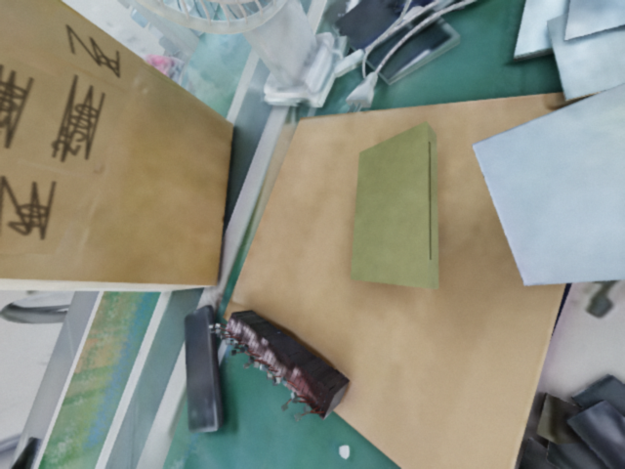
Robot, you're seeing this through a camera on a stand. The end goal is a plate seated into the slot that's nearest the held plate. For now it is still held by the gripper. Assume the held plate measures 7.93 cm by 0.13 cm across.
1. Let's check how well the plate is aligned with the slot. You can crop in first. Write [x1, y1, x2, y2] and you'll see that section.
[315, 70, 625, 380]
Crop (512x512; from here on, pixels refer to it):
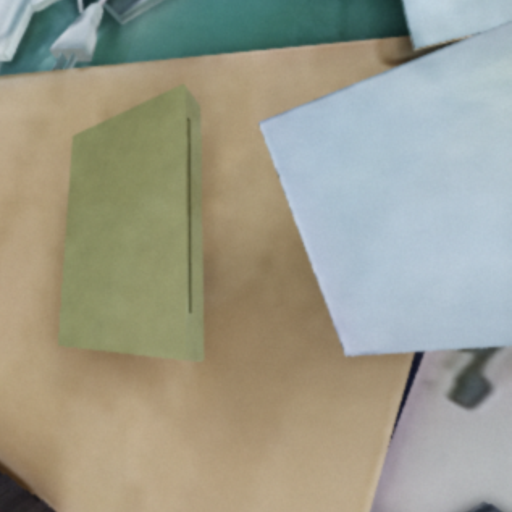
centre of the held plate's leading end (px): x=296, y=225
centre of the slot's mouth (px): x=189, y=210
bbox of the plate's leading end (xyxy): [258, 122, 345, 355]
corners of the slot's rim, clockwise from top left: x=187, y=117, x=190, y=120, x=191, y=313, x=188, y=312
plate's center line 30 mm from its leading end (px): x=448, y=188
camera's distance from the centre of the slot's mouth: 15.2 cm
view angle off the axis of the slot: 72°
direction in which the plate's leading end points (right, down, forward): [-0.78, 0.24, 0.58]

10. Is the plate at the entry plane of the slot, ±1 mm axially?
no
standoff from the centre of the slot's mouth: 30.8 mm
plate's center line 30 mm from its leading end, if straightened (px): x=461, y=202
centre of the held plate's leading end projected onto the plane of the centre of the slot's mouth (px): x=189, y=240

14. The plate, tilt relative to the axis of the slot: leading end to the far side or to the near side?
near side

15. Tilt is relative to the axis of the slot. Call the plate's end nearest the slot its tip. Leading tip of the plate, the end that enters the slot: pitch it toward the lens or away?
Away

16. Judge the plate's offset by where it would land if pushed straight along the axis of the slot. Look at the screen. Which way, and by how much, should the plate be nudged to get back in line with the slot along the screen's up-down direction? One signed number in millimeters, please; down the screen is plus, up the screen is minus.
-11.4 mm

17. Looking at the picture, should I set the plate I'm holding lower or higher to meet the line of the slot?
higher

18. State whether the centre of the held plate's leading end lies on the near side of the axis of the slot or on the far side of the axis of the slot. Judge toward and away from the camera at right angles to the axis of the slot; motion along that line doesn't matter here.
near side

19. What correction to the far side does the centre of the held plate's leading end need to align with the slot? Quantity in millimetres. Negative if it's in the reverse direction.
5.1

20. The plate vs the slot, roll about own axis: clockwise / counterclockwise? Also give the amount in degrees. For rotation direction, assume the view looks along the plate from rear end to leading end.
counterclockwise, 1°
